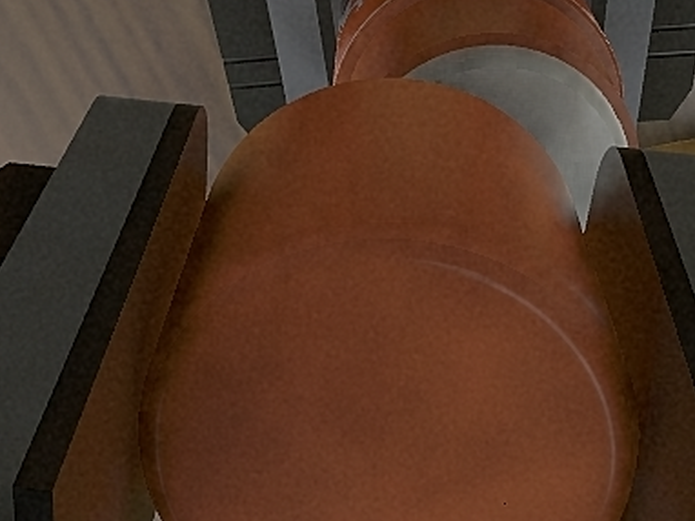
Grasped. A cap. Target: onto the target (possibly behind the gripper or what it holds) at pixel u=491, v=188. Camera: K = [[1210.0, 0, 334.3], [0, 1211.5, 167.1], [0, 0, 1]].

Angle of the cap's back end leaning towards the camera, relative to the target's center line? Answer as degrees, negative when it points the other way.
1.2
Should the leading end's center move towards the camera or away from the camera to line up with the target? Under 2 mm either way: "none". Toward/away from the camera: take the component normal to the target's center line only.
none
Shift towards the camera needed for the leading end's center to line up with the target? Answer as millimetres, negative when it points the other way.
-1
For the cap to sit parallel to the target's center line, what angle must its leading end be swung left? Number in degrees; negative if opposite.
0.2
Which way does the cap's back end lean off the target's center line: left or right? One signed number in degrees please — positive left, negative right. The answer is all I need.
0.2
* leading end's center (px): [388, 258]
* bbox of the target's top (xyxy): [352, 55, 631, 309]
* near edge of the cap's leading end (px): [367, 77]
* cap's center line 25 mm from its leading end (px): [386, 468]
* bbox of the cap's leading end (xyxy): [200, 76, 580, 419]
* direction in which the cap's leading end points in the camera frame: [0.05, -0.38, 0.93]
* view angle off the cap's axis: 26.4 degrees
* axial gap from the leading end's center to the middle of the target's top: 13 mm
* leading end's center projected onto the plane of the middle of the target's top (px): [388, 185]
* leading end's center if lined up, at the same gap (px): [505, 260]
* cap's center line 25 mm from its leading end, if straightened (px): [389, 476]
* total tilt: 1.2 degrees
